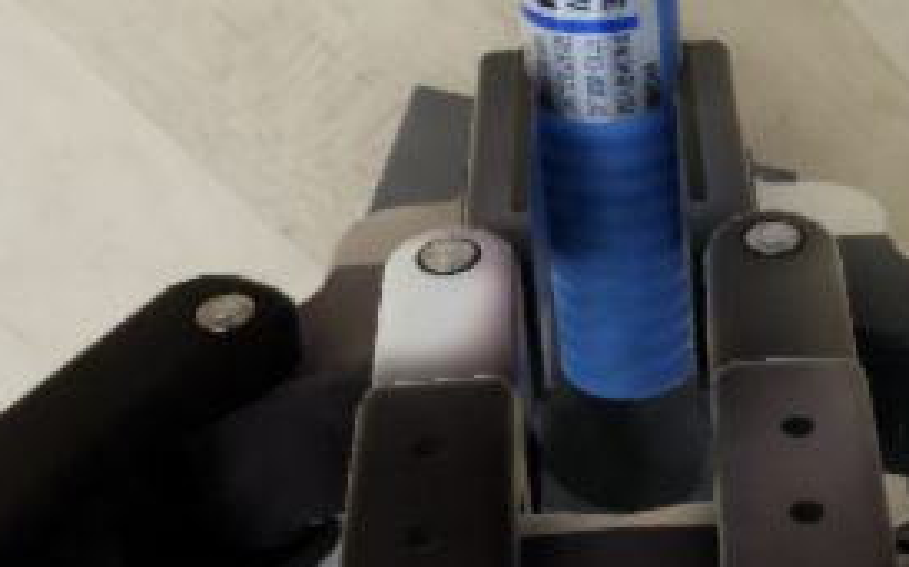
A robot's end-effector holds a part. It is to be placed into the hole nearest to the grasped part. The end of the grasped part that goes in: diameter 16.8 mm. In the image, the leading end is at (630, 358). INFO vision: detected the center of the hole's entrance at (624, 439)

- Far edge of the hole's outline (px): (641, 373)
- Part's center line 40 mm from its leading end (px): (605, 62)
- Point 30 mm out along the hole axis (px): (672, 266)
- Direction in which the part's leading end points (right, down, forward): [0.04, 0.83, 0.56]
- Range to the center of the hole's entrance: 20.5 cm
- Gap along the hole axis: 0.0056 m
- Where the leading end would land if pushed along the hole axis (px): (622, 388)
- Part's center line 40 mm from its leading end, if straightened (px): (697, 108)
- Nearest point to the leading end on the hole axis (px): (632, 409)
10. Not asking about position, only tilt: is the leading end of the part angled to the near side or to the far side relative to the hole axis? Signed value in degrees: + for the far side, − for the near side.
-9
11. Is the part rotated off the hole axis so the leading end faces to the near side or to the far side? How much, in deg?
Near side, 9°
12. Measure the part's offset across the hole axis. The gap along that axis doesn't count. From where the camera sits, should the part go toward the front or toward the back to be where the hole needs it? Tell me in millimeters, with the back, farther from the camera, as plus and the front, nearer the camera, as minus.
-7.7 mm
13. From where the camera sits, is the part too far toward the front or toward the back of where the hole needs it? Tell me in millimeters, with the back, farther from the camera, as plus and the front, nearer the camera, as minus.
+7.7 mm
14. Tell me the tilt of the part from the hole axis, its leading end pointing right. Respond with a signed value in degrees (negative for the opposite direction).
+16
